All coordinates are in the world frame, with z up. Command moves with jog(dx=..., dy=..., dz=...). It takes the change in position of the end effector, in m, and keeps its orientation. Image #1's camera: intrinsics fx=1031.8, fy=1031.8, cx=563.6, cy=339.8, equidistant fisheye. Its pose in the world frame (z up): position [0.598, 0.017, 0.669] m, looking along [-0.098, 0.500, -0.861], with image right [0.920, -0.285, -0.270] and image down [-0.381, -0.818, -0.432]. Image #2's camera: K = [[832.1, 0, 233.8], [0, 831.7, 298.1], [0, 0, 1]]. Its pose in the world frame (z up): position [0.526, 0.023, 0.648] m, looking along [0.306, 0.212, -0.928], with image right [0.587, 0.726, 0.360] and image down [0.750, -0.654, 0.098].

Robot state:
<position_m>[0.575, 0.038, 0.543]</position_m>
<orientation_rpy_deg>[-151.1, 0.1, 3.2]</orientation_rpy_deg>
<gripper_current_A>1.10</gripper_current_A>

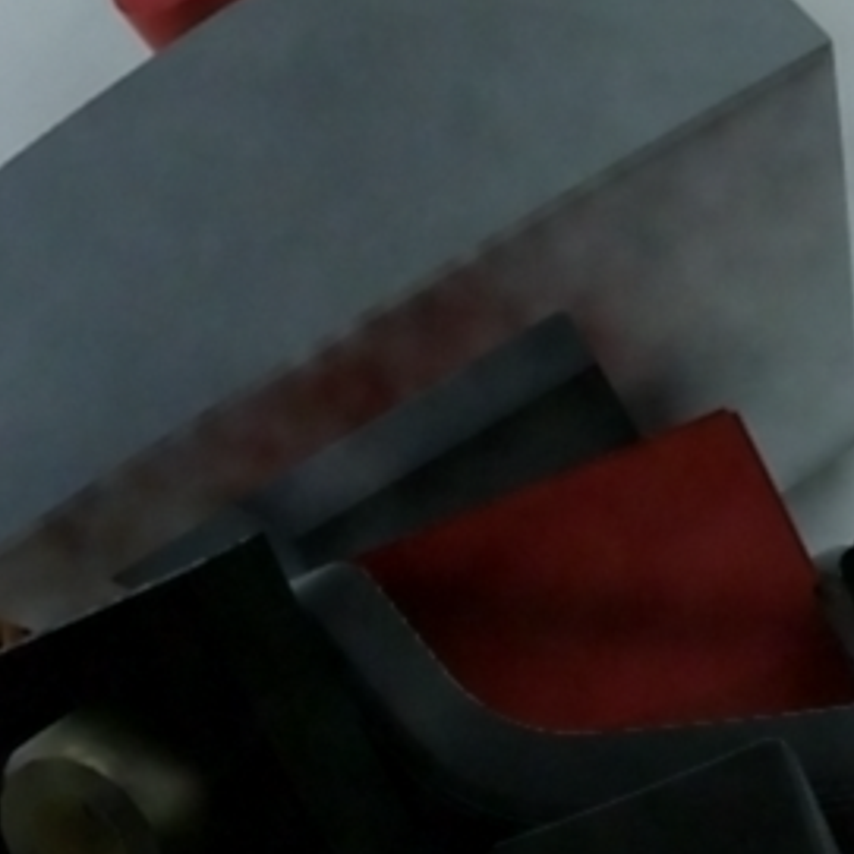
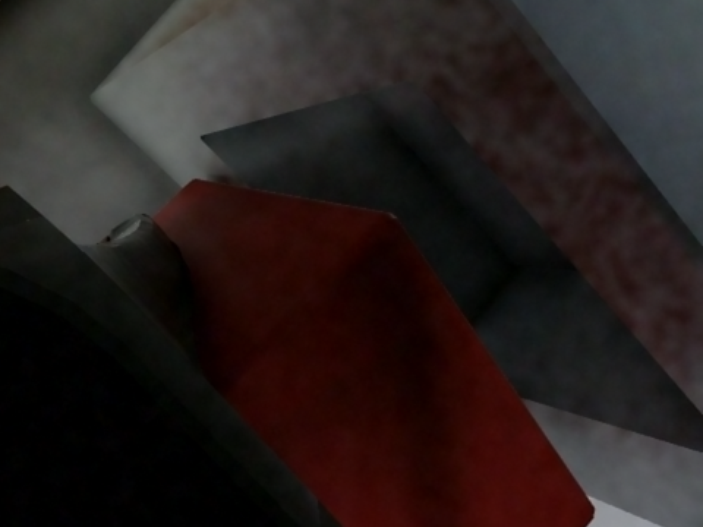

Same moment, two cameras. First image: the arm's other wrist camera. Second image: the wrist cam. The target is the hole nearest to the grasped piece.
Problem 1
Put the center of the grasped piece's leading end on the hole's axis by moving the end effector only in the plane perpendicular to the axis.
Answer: jog(dx=-0.008, dy=-0.001, dz=0.016)
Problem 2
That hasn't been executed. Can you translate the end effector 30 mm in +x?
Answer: jog(dx=0.030, dy=0.000, dz=0.000)
